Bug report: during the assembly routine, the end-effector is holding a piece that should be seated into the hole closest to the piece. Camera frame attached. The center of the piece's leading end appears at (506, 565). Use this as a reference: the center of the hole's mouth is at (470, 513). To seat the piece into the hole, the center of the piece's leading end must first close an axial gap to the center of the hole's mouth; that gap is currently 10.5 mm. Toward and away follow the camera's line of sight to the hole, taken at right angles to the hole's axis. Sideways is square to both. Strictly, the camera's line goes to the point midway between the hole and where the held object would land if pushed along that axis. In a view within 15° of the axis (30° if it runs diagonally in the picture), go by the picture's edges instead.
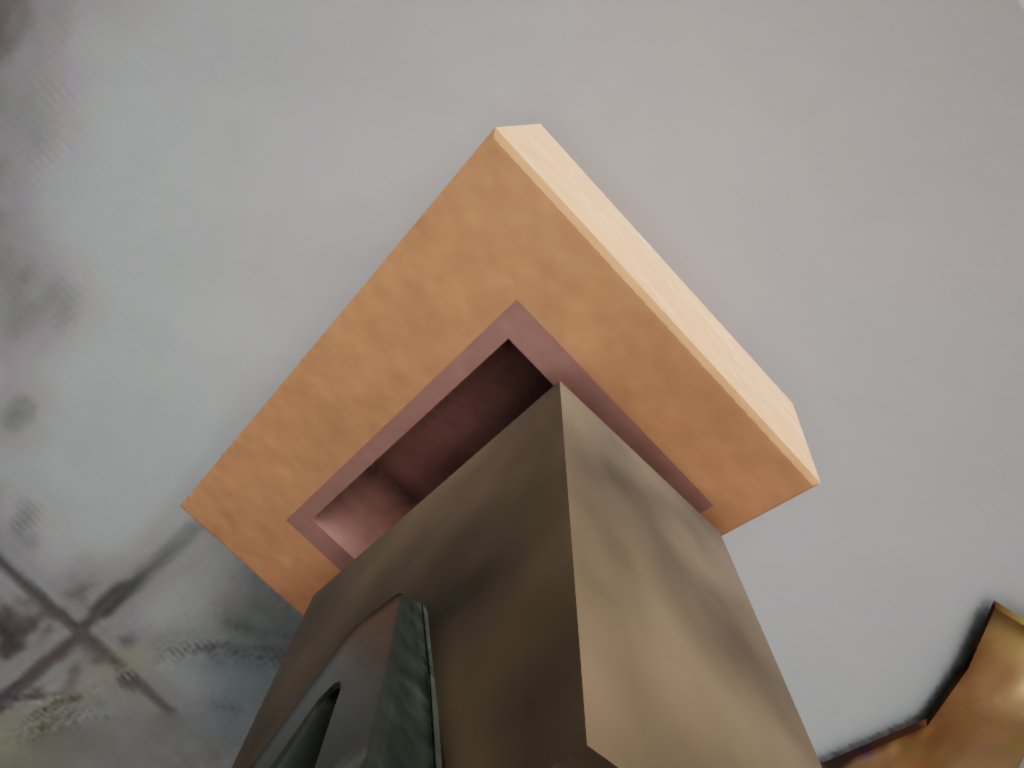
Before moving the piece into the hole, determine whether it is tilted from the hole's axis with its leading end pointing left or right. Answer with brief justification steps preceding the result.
Leading end at (506, 565)
30 mm back along its center line: (498, 683)
If it were straight, that would be at (460, 679)
The difference has a component of 35.2 px right
At about 5.63 px/mm, that's 35.2 / 5.63 = 6.3 mm
Its rear end leans asin(6.3 / 30) = 12° that way, so its leading end points left
Answer: left
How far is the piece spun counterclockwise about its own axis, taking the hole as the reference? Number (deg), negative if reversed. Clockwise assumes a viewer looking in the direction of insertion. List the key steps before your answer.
Across its leading end, its midline runs from (423, 499) to (581, 625)
Matched to the hole, that would run from (422, 499) to (582, 624)
So it's rolled about 1° clockwise
Answer: -1
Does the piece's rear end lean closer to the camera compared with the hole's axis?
yes
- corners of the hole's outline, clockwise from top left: (311, 519), (508, 338), (671, 507), (443, 641)
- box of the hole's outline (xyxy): [311, 338, 671, 641]
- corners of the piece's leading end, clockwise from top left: (313, 595), (559, 380), (719, 532), (467, 701)
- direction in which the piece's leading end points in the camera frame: [0.04, -0.42, 0.91]
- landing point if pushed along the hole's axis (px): (518, 535)
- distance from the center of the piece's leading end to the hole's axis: 12.8 mm
